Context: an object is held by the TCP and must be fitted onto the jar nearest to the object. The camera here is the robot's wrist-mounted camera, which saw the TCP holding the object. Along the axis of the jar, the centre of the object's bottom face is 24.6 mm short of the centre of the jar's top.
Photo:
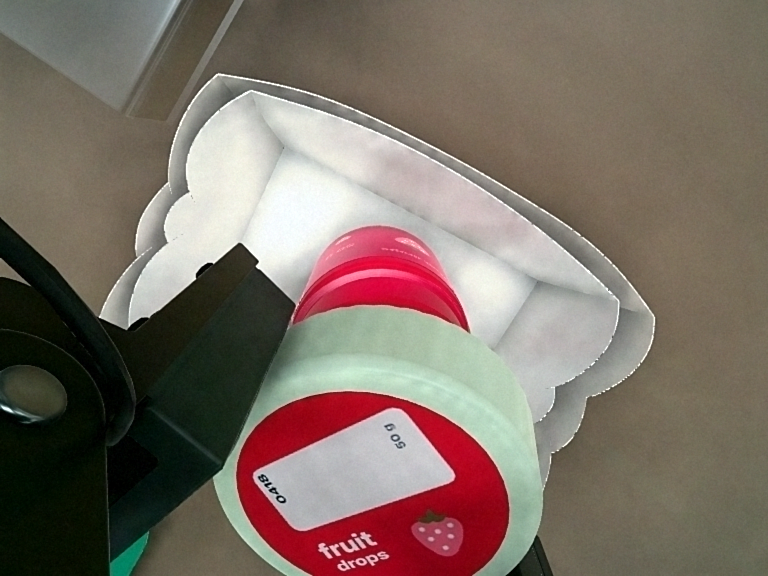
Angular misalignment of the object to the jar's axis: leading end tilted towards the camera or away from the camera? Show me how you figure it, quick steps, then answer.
Leading end at [384, 430]
10 mm back along its center line: [376, 469]
If it were straight, that would be at [386, 463]
The difference has a component of 6.7 px away from the camera
At about 4.88 px/mm, that's 6.7 / 4.88 = 1.4 mm
Its rear end leans asin(1.4 / 10) = 8° that way, so its leading end points towards the camera
=> Towards

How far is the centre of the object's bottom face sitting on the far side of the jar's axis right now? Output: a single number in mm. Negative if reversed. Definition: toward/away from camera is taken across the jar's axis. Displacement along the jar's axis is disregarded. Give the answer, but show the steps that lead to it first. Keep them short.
Leading end at [384, 430], jar at [381, 389]
Gap along the axis ≈ 24.6 mm
Pushed straight on, it lands at [381, 372]
Its miss has a component of 16.6 px towards the camera
Scale that way ≈ 3.76 px/mm
Offset = 16.6 / 3.76 = 4.4 mm
=> -4.4

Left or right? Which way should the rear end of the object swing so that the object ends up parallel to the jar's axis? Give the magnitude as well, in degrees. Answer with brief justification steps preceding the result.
Leading end at [384, 430]
10 mm back along its center line: [376, 469]
If it were straight, that would be at [386, 463]
The difference has a component of 10.5 px left
At about 5.73 px/mm, that's 10.5 / 5.73 = 1.8 mm
Its rear end leans asin(1.8 / 10) = 10° that way, so its leading end points right
=> 10° right
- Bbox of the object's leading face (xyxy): [246, 303, 533, 532]
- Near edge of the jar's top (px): [376, 295]
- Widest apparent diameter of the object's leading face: 290 px
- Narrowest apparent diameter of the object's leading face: 223 px
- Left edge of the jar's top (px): [282, 394]
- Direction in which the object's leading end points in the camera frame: [0.15, -0.43, 0.89]
